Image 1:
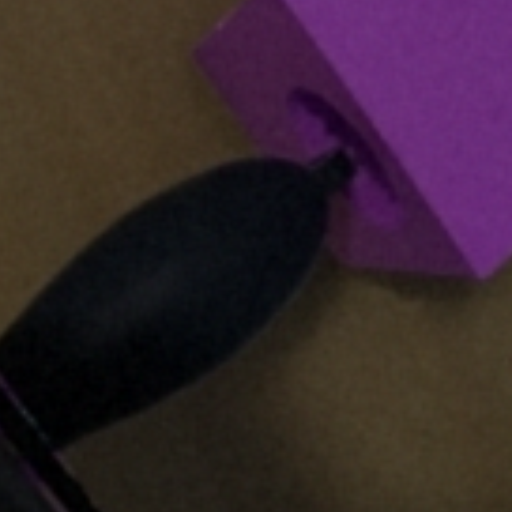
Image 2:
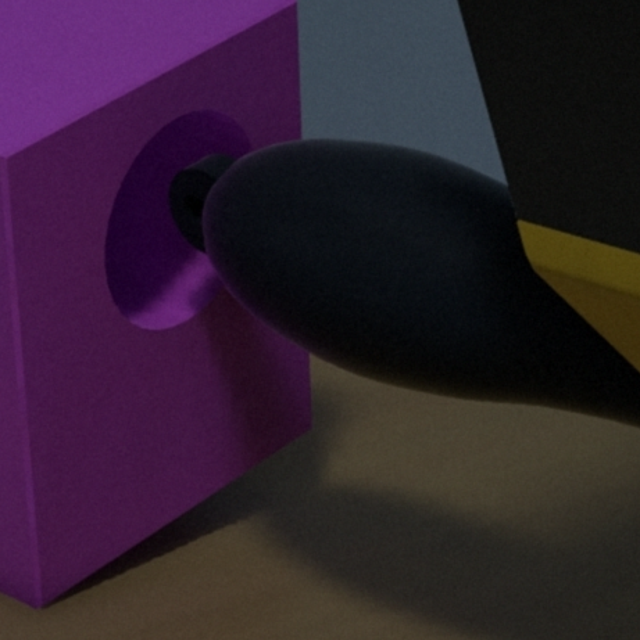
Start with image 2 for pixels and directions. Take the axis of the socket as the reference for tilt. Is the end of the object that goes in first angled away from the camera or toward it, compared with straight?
away

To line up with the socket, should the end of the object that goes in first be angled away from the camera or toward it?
toward

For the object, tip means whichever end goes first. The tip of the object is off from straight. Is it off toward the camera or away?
away

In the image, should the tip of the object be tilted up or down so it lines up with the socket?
up

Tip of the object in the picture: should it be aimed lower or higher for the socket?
higher

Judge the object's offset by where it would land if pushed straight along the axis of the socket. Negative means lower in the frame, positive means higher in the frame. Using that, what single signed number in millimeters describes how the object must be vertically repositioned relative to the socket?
-3.2 mm

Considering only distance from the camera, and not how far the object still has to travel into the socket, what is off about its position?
It is too close to the camera

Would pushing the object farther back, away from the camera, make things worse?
No
